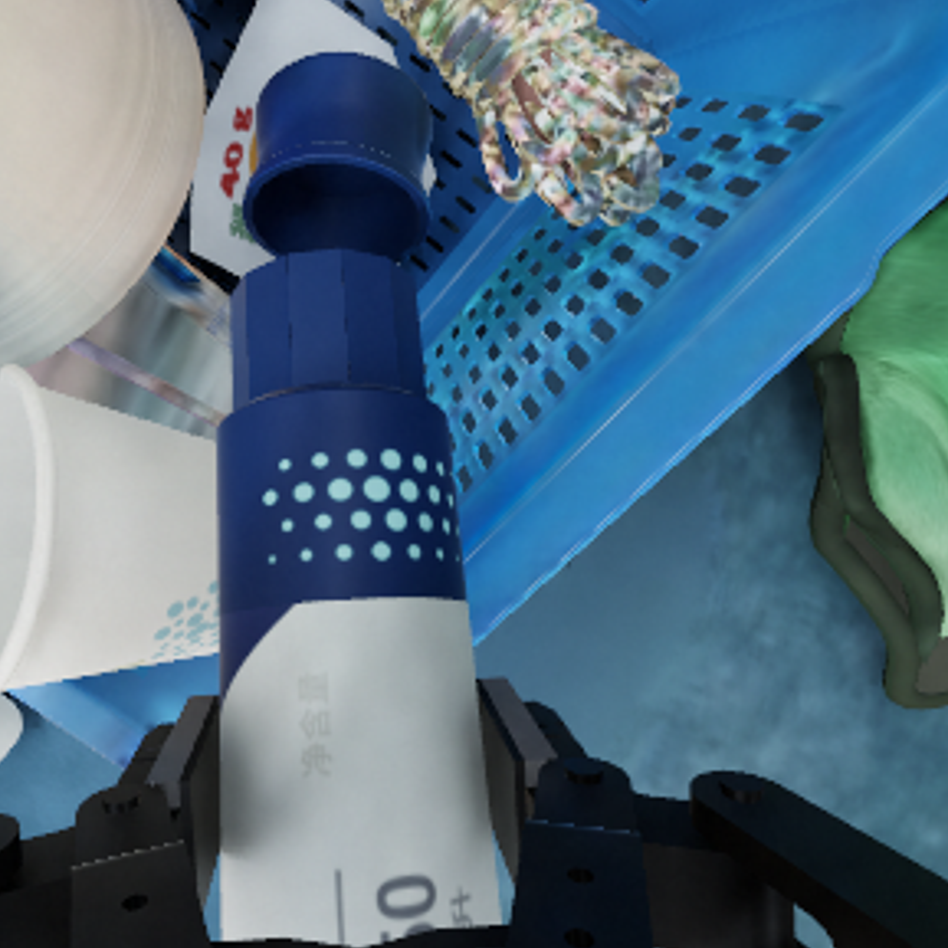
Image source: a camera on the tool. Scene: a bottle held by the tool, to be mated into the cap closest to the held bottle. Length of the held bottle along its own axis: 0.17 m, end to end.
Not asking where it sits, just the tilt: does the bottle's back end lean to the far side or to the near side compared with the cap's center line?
Far side
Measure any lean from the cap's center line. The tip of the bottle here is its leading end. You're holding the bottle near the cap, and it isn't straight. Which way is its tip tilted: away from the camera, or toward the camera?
toward
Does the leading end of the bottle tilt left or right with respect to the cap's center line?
Left
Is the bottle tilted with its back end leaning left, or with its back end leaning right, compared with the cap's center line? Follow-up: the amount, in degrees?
Right, 7°
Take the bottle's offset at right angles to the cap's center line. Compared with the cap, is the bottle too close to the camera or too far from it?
Too close
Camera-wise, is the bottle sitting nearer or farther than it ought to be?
nearer
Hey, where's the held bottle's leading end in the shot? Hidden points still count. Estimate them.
(324,299)
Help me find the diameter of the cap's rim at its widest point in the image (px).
169 px
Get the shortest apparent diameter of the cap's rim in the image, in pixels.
108 px
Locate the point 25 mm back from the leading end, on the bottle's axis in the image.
(330,404)
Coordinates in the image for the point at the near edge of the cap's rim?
(340,162)
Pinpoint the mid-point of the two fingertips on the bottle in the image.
(350,744)
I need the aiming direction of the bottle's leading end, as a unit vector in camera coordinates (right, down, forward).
[-0.06, -0.96, 0.29]
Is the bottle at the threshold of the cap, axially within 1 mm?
No
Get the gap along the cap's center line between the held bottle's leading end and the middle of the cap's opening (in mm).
31 mm
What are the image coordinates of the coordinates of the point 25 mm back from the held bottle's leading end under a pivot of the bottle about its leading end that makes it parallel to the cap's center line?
(315,401)
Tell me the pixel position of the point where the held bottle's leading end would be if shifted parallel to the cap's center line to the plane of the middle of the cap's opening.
(334,185)
